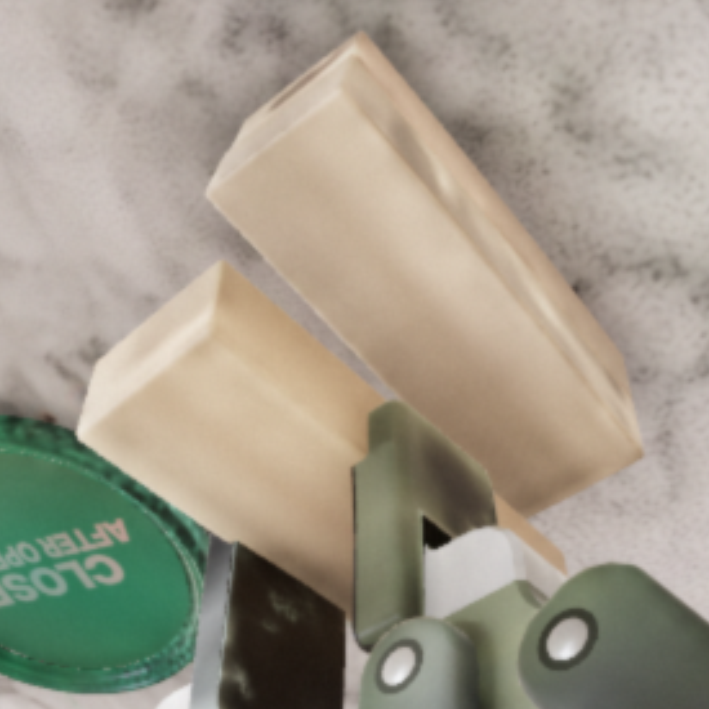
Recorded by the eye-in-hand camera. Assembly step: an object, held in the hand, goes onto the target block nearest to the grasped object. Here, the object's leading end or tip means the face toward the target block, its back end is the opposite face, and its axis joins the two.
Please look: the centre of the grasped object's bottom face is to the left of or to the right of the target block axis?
Left

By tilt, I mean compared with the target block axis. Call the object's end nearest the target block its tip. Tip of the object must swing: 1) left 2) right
2

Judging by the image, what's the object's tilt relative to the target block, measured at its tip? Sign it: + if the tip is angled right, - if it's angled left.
-6°

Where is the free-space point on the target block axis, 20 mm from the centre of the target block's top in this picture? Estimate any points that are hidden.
[439, 422]

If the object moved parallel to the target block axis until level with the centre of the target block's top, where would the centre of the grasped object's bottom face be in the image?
[358, 417]

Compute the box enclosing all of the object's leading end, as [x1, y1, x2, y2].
[94, 254, 564, 615]

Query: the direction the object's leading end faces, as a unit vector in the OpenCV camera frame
[-0.04, -0.64, 0.77]

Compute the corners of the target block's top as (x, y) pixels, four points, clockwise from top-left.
[197, 194], [341, 82], [650, 458], [516, 527]

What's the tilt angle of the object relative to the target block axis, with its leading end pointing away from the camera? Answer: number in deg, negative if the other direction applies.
-4

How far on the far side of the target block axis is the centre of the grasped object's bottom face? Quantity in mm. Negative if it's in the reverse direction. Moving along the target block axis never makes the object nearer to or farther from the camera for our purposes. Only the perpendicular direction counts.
16.3

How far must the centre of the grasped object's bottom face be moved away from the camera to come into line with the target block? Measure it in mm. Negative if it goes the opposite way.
-16.3

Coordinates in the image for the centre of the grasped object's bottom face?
[351, 468]

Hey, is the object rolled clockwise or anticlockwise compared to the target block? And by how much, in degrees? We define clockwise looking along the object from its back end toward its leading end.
Anticlockwise, 1°

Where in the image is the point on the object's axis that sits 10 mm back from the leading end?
[352, 519]
